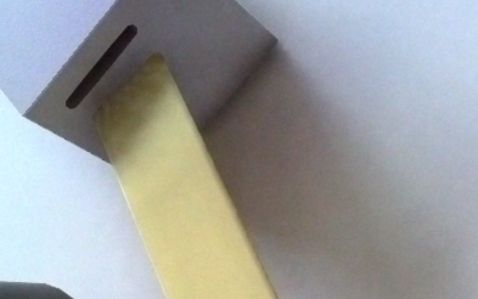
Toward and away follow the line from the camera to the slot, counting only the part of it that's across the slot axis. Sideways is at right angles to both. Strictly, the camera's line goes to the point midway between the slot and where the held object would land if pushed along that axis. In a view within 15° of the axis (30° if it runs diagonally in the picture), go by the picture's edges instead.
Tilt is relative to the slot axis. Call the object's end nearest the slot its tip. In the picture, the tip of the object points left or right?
right
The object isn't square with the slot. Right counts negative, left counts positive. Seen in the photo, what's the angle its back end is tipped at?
13°
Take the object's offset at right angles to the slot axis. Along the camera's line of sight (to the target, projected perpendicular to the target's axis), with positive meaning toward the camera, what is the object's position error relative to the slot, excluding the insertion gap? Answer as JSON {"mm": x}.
{"mm": -6.1}
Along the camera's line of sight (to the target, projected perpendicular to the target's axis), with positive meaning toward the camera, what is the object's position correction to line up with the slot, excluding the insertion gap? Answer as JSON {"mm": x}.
{"mm": 6.1}
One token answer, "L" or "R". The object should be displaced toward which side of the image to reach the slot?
L
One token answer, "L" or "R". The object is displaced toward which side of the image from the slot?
R
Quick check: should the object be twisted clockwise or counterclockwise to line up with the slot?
clockwise
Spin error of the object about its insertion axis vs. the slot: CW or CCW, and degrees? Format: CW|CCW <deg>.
CCW 5
